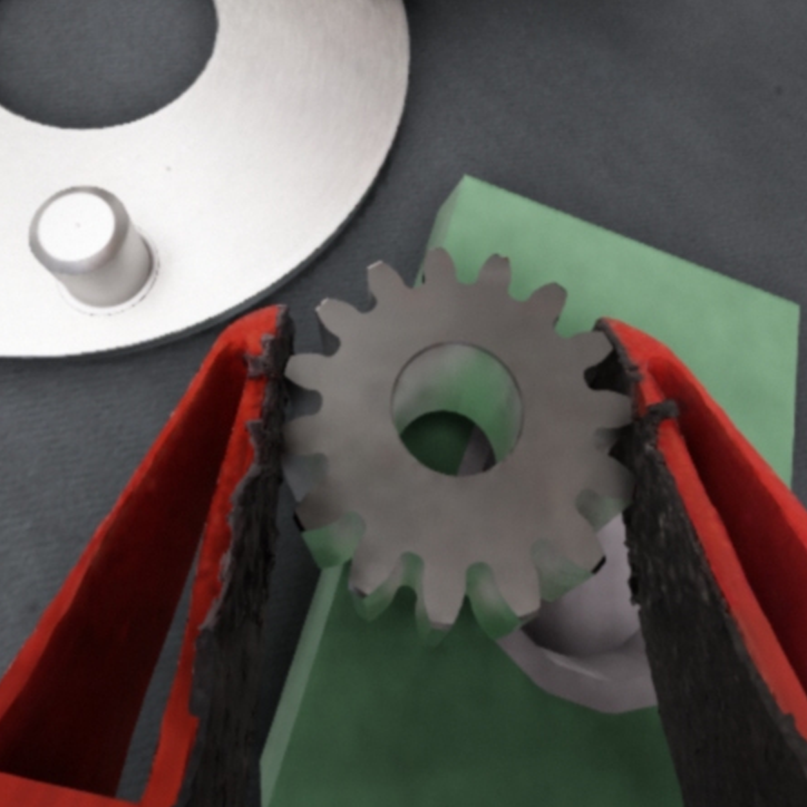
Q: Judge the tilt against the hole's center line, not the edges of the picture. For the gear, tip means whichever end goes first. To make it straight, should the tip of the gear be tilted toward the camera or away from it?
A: The tip should be tilted 12° toward the camera.
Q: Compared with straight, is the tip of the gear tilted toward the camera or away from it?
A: The tip is tilted 12° away from the camera.
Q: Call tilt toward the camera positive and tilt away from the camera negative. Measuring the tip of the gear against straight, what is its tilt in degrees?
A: -12°
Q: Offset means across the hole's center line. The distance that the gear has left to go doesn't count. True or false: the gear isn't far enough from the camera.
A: True
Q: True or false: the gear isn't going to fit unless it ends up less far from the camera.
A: False
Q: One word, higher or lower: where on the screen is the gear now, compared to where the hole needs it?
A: higher
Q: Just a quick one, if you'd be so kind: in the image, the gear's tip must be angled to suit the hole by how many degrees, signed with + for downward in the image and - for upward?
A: -13°
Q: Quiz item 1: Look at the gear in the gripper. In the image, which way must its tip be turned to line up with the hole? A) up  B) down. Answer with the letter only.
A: A
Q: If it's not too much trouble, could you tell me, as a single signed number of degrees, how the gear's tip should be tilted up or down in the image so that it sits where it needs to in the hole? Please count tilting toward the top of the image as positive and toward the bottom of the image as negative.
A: +13°
